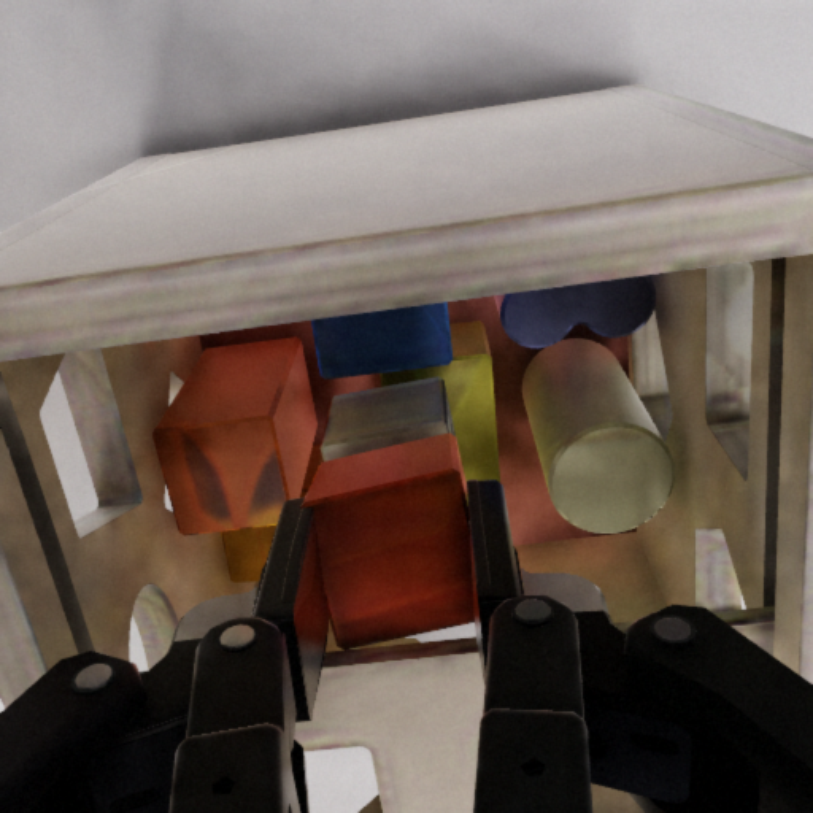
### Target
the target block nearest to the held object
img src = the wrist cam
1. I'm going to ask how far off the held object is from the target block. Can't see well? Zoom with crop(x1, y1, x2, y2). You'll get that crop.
crop(220, 390, 510, 680)
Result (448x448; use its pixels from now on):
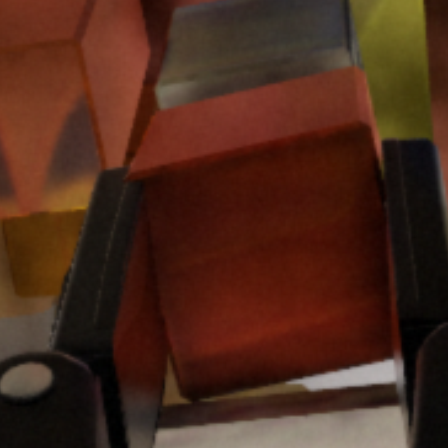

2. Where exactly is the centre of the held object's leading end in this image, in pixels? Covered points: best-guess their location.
x=280, y=188

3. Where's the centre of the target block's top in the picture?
x=263, y=120

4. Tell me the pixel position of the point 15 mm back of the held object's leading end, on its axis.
x=277, y=226

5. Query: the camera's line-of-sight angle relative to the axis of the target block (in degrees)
28

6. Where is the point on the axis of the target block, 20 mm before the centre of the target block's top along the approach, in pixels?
x=258, y=189

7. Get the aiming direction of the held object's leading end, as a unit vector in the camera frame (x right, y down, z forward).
[0.03, -0.20, 0.98]

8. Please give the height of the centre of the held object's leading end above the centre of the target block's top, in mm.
19.7

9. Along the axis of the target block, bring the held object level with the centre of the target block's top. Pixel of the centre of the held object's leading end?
x=282, y=120

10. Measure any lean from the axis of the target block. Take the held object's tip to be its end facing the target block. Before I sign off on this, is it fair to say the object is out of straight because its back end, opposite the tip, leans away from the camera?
No

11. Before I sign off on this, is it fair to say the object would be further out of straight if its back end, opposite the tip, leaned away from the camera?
No

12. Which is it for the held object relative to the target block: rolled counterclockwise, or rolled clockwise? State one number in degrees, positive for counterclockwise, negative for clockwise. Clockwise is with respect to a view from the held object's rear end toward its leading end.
2

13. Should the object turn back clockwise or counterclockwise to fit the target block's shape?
clockwise

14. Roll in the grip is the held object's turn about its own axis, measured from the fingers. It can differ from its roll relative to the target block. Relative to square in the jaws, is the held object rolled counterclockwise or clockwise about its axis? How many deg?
9° counterclockwise

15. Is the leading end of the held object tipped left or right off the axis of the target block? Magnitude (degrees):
1° right
